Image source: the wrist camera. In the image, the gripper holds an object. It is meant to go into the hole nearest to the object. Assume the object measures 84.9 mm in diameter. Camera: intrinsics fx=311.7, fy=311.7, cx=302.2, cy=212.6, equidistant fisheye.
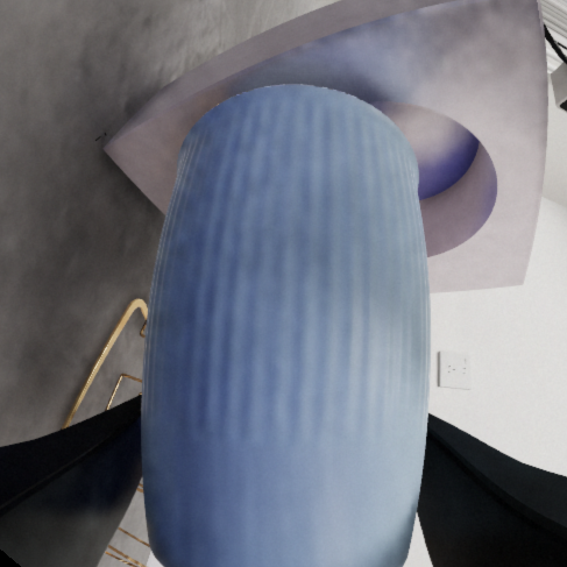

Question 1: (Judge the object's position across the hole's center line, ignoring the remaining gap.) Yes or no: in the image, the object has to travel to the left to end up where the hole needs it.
No
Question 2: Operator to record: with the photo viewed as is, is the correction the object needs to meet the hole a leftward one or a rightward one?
Rightward
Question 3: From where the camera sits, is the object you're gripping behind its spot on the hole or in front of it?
In front
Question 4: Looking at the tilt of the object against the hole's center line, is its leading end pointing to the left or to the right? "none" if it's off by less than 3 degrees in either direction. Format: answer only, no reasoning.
Left
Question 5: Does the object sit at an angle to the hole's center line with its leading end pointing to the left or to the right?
Left
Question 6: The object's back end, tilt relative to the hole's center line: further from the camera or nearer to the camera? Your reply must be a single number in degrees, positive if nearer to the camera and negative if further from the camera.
+1
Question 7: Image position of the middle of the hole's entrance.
(386,200)
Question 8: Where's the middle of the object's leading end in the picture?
(296,193)
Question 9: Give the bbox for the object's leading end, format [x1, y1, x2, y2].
[178, 83, 417, 256]
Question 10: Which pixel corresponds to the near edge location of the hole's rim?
(418,105)
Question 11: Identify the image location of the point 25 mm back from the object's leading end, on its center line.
(292,254)
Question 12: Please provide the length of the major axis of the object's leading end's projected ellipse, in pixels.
240 px
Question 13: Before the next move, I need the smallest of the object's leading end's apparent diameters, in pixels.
173 px
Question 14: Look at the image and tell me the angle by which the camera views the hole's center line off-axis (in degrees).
47 degrees
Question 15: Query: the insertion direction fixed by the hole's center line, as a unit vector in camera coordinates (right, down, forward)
[0.23, -0.76, 0.61]
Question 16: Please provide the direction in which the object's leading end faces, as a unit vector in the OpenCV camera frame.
[0.03, -0.77, 0.64]
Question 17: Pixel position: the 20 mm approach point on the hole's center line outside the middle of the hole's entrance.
(383,243)
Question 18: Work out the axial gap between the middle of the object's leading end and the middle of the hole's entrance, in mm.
11.1 mm
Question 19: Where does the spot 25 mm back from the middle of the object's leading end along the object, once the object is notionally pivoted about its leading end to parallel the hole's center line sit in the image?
(276,252)
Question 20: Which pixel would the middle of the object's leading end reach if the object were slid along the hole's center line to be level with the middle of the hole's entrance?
(303,172)
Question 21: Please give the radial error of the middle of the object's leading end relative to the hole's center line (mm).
33.6 mm
